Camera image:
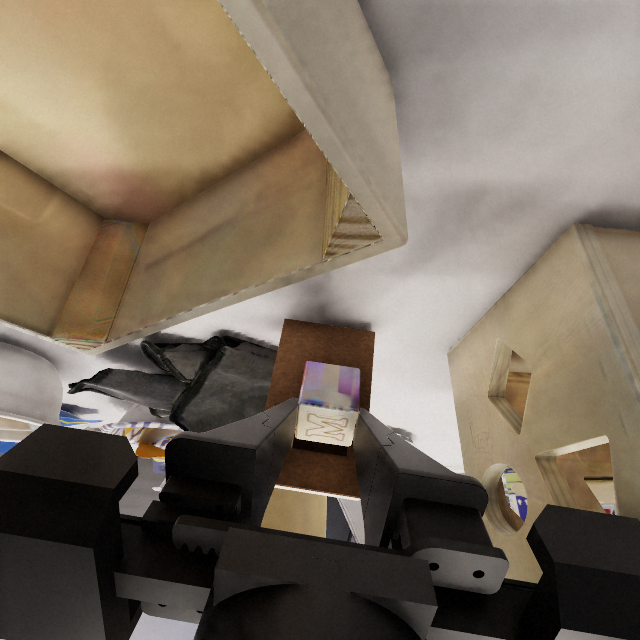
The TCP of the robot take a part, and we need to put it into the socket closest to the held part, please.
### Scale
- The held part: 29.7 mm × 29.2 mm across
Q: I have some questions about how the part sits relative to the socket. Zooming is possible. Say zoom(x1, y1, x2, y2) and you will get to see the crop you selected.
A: zoom(260, 360, 370, 470)
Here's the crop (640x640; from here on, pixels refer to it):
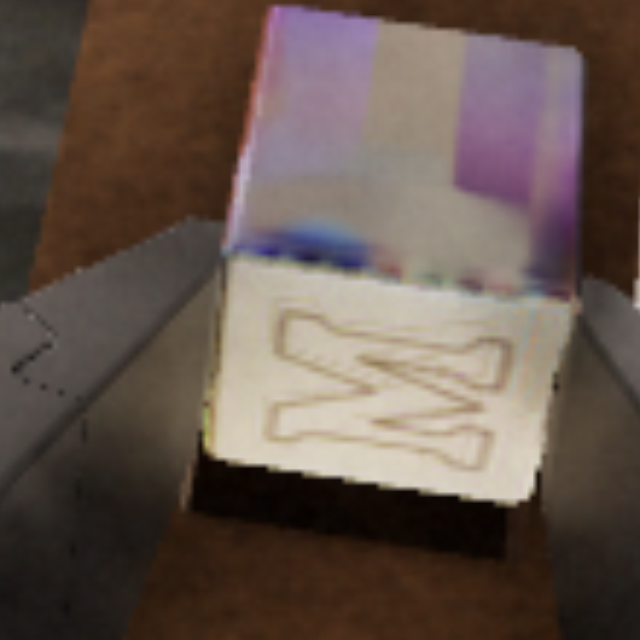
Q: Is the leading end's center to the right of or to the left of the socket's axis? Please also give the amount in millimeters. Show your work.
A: Leading end at (378, 349), socket at (372, 366)
Gap along the axis ≈ 7.2 mm
Pushed straight in, it lands at (374, 366)
Its miss has a component of 1.7 px to the right
Scale that way ≈ 10.16 px/mm
Offset = 1.7 / 10.16 = 0.2 mm
Answer: Right, 0.2 mm
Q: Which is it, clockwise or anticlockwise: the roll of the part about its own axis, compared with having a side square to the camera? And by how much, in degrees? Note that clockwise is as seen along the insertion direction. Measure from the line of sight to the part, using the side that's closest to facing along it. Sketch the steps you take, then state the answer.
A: Across its leading end, its midline runs from (225, 326) to (532, 372)
Square to the camera, that would run from (226, 318) to (531, 381)
So it's rolled about 4° anticlockwise
Answer: Anticlockwise, 4°
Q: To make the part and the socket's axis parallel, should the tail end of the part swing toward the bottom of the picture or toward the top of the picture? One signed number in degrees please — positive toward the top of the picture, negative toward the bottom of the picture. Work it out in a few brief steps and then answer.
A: Leading end at (378, 349)
30 mm back along its center line: (417, 142)
If it were straight, that would be at (401, 263)
The difference has a component of 129.4 px toward the top of the picture
At about 11.58 px/mm, that's 129.4 / 11.58 = 11.2 mm
Its tail end leans asin(11.2 / 30) = 22° that way, so its leading end points toward the bottom of the picture
Answer: -22
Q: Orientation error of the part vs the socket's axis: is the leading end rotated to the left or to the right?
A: Left
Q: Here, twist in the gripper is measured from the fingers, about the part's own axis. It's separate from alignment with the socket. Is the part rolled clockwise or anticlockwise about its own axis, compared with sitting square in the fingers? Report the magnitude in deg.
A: Anticlockwise, 1°
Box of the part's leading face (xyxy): [200, 206, 537, 510]
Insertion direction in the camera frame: [-0.05, 0.48, 0.87]
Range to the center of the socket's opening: 21.2 cm
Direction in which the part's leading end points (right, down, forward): [-0.10, 0.77, 0.63]
